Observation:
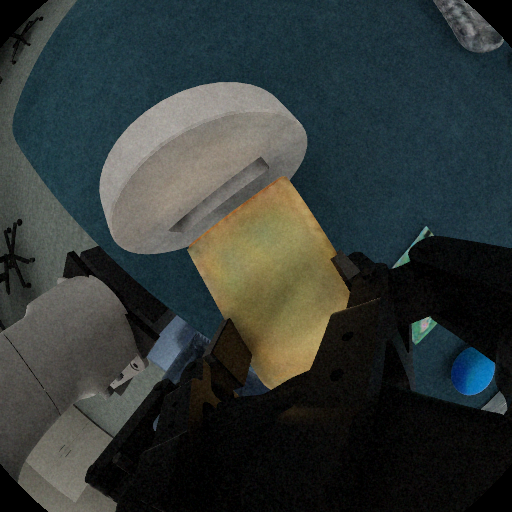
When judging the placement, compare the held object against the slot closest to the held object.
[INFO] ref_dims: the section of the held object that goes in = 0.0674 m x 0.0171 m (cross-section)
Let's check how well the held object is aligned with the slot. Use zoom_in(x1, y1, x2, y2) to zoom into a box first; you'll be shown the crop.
zoom_in(90, 90, 380, 380)
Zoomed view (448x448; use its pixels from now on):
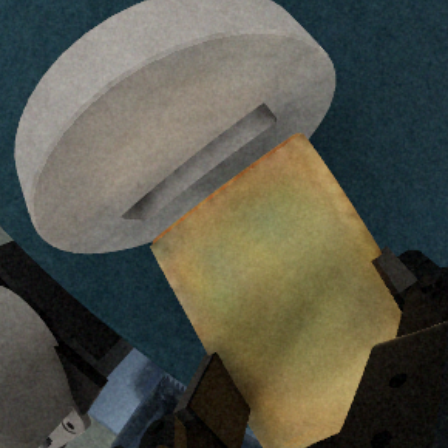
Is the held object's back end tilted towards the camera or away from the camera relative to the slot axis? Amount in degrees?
1 degree away
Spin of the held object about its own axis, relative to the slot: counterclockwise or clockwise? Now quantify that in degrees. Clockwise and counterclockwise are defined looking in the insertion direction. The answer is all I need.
1 degree clockwise
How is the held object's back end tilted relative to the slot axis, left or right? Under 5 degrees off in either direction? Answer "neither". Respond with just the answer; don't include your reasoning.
neither
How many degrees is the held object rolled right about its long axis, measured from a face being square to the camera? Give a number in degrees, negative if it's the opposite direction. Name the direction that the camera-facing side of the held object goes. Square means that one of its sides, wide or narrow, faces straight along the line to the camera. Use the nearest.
-14
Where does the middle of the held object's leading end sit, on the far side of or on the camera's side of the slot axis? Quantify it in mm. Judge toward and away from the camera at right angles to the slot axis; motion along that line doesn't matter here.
0 mm
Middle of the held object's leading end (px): [225, 188]
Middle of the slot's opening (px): [196, 167]
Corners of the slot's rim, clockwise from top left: [118, 218], [264, 102], [278, 120], [146, 220]
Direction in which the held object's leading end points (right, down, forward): [-0.52, -0.85, 0.12]
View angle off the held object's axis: 71 degrees
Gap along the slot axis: 13 mm
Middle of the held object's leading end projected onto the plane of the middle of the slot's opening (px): [208, 160]
